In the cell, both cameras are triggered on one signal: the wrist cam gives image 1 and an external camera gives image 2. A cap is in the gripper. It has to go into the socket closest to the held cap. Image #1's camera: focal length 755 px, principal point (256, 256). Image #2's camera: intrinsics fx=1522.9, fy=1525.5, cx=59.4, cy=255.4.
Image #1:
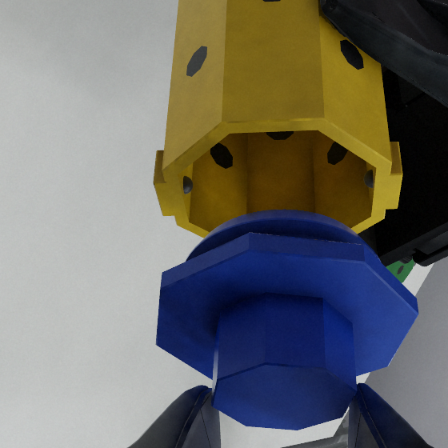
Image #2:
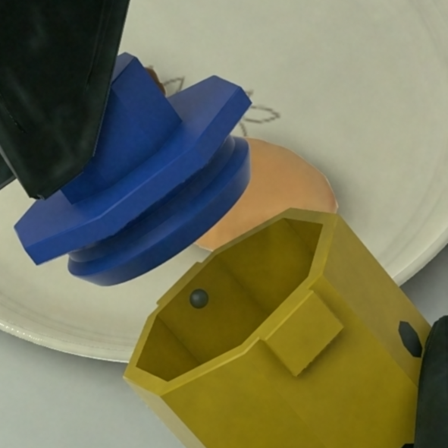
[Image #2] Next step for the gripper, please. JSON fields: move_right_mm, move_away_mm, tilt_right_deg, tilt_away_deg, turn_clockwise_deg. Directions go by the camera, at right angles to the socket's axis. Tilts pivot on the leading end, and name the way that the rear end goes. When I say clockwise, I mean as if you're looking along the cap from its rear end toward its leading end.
{"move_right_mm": -0.8, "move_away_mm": 0.7, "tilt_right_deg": -4, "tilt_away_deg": -1, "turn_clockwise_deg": 0}

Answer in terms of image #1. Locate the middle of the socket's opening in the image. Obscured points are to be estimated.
(277, 196)

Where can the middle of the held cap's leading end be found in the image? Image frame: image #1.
(282, 266)

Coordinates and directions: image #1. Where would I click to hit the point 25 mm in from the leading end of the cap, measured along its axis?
(282, 379)

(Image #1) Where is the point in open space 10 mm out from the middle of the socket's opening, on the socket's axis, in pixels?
(277, 236)

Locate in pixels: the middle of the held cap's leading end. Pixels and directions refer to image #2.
(170, 224)

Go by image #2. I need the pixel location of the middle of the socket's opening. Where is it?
(227, 297)

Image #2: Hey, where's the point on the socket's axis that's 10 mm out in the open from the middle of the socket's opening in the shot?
(193, 257)

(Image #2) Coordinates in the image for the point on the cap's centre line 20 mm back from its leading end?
(105, 136)

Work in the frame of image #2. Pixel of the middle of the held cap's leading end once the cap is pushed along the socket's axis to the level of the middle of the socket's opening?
(231, 295)

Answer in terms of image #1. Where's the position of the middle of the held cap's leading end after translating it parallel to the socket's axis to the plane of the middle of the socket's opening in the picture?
(281, 194)
